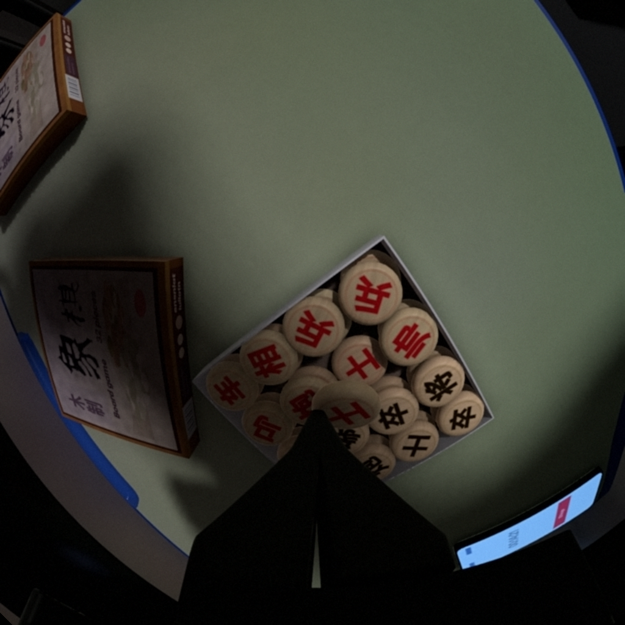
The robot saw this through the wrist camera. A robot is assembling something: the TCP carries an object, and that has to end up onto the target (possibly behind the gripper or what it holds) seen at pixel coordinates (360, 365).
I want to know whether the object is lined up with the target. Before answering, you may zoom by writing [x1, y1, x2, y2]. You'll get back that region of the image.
[260, 320, 390, 450]
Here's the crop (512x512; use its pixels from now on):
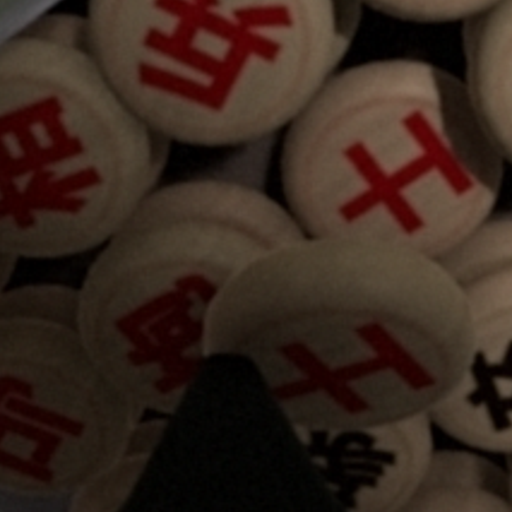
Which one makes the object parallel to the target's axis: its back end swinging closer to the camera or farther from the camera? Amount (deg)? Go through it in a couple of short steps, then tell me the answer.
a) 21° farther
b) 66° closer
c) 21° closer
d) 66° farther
If it were straight, the object would be seen about 33° from end-on
It's seen about 54° from end-on
Its back end leans 54 - 33 = 21° farther from the camera, so its leading end points closer to the camera
So: c
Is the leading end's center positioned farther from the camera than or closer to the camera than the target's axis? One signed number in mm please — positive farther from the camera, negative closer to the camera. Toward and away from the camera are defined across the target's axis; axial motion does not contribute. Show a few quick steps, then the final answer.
Leading end at (340, 308), target at (394, 181)
Gap along the axis ≈ 23.9 mm
Pushed straight on, it lands at (335, 200)
Its miss has a component of 12.2 px farther from the camera
Scale that way ≈ 7.49 px/mm
Offset = 12.2 / 7.49 = 1.6 mm
So: 1.6
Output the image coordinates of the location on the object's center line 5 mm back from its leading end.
(339, 349)
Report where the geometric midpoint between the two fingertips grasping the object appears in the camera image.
(225, 399)
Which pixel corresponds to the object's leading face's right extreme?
(466, 301)
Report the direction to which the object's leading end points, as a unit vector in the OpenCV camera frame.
[0.09, -0.61, 0.79]
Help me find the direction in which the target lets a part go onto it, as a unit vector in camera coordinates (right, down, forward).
[0.08, -0.28, 0.96]
